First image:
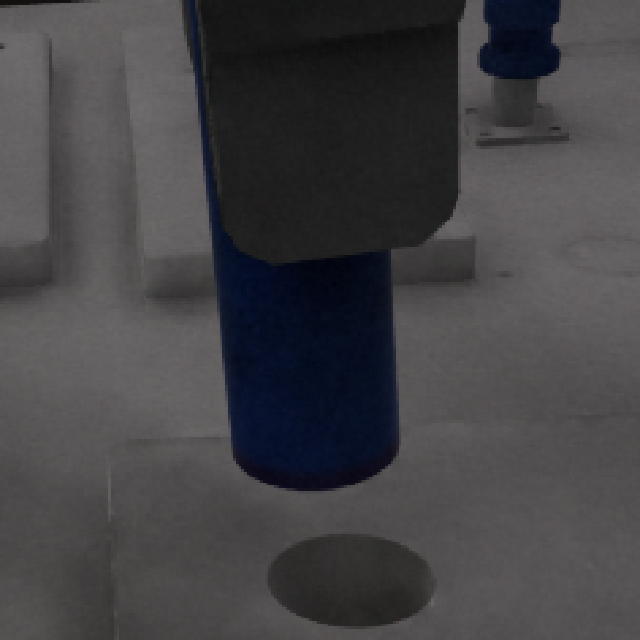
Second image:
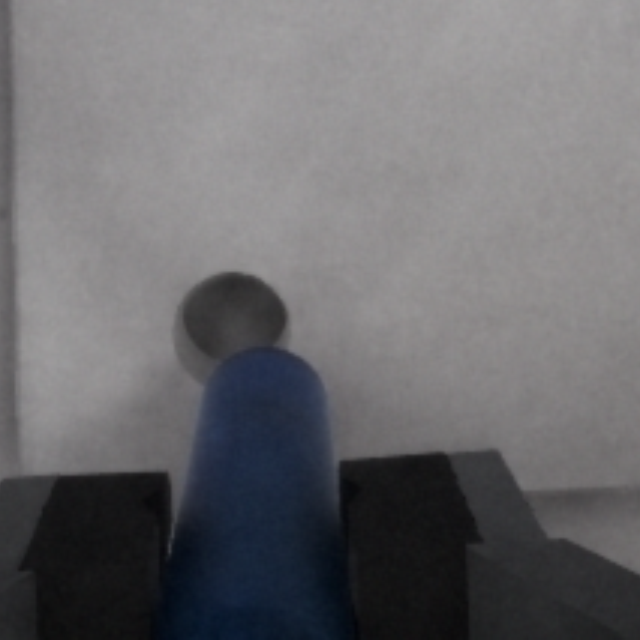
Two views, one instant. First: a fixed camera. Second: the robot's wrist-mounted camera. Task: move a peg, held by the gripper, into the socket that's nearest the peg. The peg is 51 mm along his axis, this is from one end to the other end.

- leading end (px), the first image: (315, 449)
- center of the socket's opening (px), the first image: (350, 578)
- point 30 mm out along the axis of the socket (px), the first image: (356, 317)
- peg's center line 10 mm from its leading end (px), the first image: (309, 357)
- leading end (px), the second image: (264, 409)
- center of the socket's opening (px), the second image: (231, 332)
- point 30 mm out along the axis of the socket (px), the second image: (215, 406)
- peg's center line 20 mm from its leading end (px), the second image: (261, 492)
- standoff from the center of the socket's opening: 18.8 mm
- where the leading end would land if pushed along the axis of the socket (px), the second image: (268, 362)
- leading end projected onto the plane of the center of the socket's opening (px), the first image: (314, 609)
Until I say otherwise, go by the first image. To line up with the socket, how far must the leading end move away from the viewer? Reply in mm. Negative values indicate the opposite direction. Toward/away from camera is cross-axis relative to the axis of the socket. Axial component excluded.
5.7
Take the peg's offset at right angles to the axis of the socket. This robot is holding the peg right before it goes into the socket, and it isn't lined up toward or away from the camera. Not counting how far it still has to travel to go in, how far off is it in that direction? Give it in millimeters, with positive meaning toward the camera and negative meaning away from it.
+5.7 mm
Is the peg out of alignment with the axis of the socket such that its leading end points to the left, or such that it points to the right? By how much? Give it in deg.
3.9° right
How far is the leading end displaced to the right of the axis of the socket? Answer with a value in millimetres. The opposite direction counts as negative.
-3.6
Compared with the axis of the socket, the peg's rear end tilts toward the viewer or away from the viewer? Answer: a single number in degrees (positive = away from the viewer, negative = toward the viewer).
-1.1
